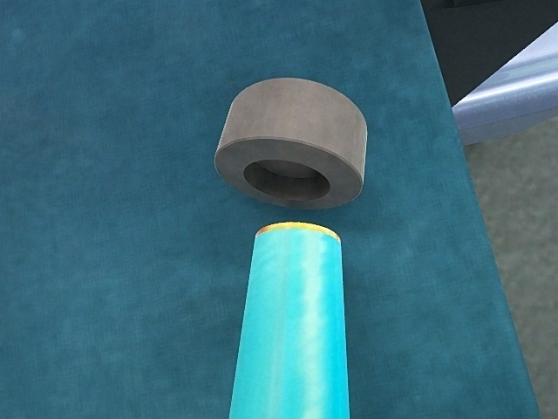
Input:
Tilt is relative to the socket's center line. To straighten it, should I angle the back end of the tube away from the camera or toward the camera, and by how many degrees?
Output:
Away from the camera, 11 degrees
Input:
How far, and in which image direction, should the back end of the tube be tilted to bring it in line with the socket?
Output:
6° to the left
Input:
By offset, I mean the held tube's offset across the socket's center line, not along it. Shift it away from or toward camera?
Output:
Toward
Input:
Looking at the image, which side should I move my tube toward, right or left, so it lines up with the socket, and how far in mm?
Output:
Left, 10.9 mm
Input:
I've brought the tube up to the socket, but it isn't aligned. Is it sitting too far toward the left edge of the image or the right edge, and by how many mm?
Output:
The right edge, 10.9 mm
